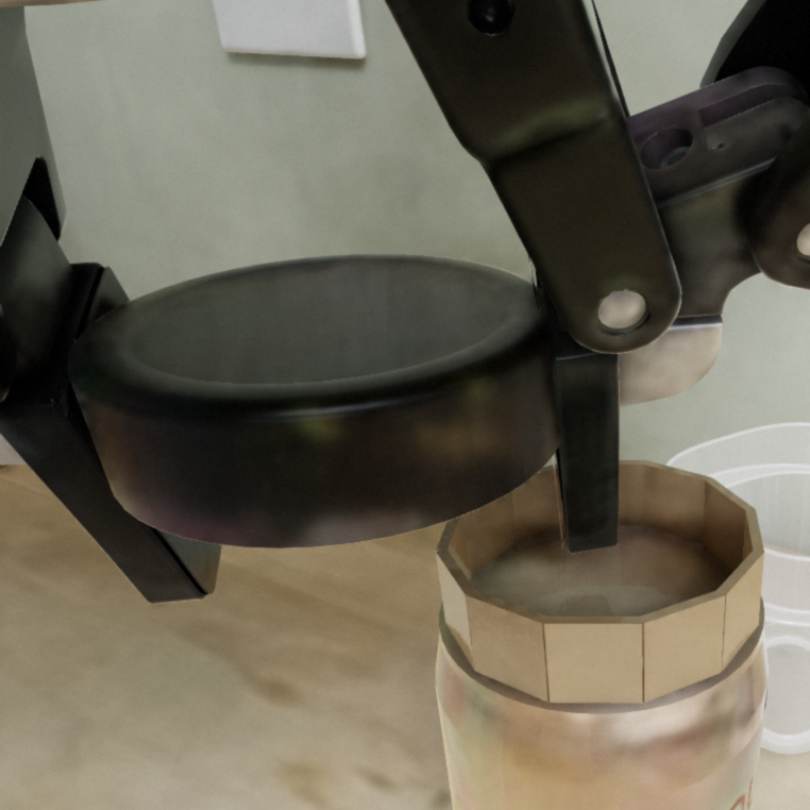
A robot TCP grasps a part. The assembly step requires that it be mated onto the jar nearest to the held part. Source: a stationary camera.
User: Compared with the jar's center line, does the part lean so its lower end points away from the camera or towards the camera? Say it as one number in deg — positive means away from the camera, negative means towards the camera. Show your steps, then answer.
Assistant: If it were straight, the part would be seen about 67° from end-on
It's seen about 66° from end-on
Its rear end leans 67 - 66 = 1° towards the camera, so its lower end points away from the camera
So: 1

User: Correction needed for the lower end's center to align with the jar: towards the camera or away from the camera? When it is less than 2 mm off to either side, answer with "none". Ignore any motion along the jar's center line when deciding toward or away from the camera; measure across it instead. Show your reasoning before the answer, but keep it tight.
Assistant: Lower end at (352, 438), jar at (601, 530)
Gap along the axis ≈ 15.9 mm
Pushed straight on, it lands at (374, 556)
Its miss has a component of 1.9 px towards the camera
Scale that way ≈ 4.04 px/mm
Offset = 1.9 / 4.04 = 0.5 mm
So: none

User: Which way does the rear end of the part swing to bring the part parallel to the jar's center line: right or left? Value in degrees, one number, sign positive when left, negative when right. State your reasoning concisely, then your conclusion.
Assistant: Lower end at (352, 438)
10 mm back along its center line: (335, 354)
If it were straight, that would be at (337, 354)
The difference has a component of 1.5 px left
At about 9.76 px/mm, that's 1.5 / 9.76 = 0.2 mm
Its rear end leans asin(0.2 / 10) = 1° that way, so its lower end points right
So: -1
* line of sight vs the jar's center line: 59°
